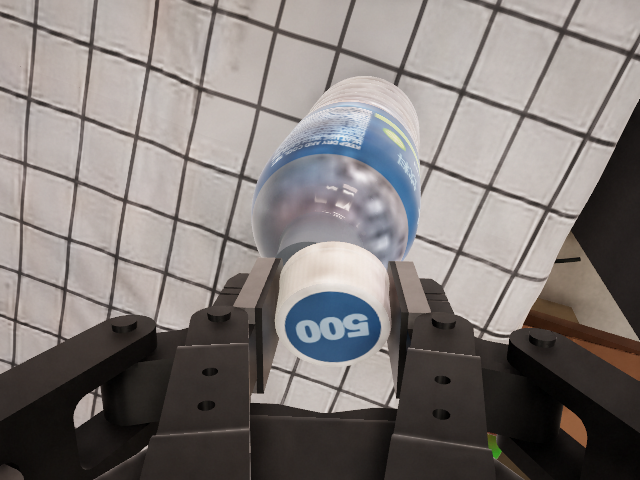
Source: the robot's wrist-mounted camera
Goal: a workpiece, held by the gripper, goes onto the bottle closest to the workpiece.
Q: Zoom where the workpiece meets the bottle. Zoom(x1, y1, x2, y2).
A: zoom(180, 170, 450, 440)
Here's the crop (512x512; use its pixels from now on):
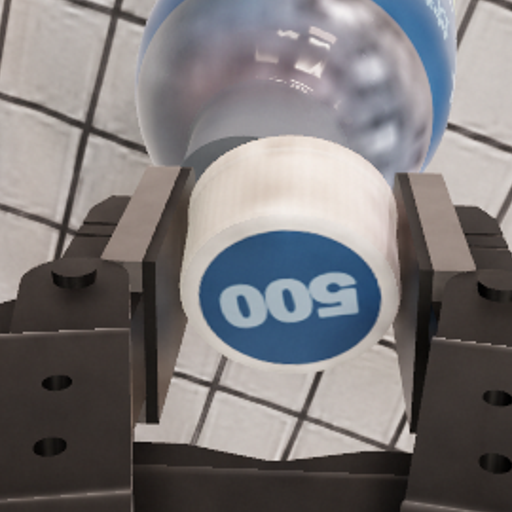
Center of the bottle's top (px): (248, 208)
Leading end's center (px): (292, 220)
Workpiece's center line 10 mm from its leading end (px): (290, 265)
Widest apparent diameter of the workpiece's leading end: 209 px
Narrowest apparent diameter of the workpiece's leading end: 162 px
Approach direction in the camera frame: [0.16, -0.41, 0.90]
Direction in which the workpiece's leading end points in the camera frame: [0.04, -0.56, 0.82]
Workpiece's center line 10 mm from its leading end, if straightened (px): (283, 255)
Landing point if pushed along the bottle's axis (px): (297, 201)
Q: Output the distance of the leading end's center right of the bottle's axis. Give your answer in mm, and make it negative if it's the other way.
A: +6.9
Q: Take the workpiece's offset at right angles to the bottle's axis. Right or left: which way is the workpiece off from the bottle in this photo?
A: It's off to the right.
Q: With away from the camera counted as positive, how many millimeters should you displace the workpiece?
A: 3.8 mm
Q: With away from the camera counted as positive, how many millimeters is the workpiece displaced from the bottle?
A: -3.8 mm
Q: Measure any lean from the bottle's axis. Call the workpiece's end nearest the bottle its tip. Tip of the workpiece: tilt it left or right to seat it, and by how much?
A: Right by 9°
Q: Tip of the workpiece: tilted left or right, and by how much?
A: Left by 9°
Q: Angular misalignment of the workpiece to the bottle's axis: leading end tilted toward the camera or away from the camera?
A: Toward
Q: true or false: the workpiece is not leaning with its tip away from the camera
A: true
